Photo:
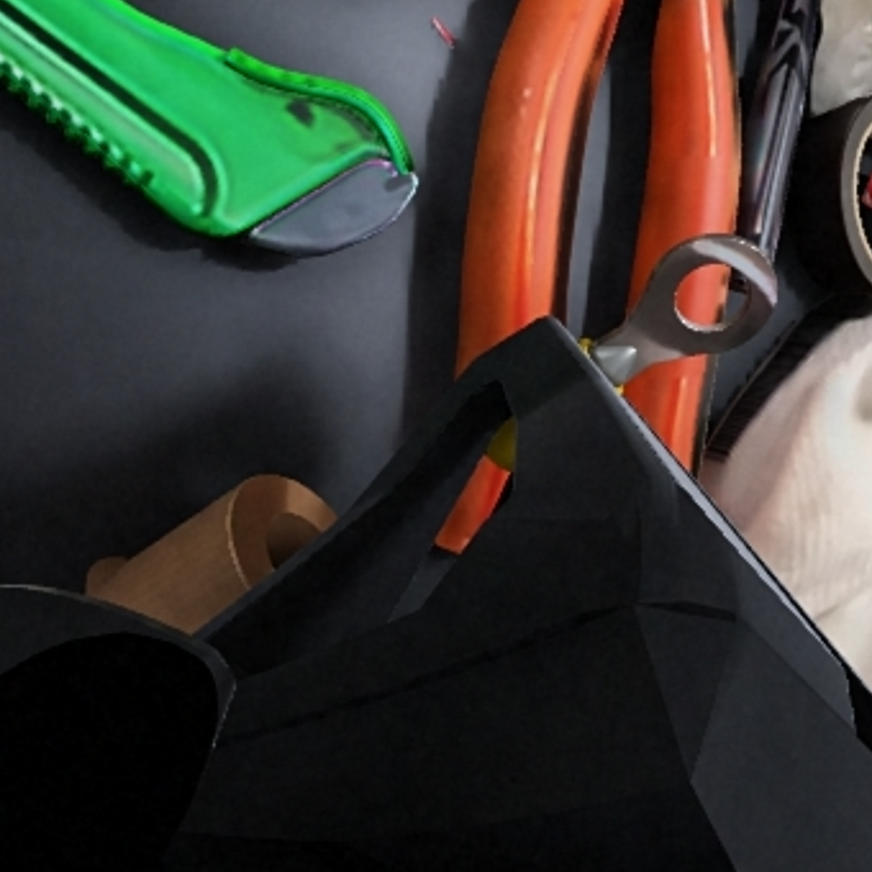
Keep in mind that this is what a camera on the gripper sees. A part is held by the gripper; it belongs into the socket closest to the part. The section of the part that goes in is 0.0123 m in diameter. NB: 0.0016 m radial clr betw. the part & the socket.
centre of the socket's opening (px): (305, 559)
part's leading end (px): (494, 435)
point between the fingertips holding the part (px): (546, 377)
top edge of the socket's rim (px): (277, 514)
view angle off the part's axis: 64°
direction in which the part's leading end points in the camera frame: [-0.75, 0.55, 0.37]
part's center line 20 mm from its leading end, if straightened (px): (611, 358)
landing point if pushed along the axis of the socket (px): (333, 535)
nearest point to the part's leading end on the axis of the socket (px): (475, 455)
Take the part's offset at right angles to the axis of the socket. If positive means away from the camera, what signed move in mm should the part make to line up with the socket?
-9.9 mm
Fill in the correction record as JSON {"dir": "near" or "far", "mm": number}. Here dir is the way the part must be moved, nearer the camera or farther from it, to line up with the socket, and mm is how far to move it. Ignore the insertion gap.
{"dir": "near", "mm": 9.9}
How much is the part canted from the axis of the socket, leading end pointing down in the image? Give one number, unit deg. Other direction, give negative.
-1
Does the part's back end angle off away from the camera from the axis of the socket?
no
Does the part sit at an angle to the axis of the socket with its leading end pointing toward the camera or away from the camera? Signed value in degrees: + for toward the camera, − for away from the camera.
-5
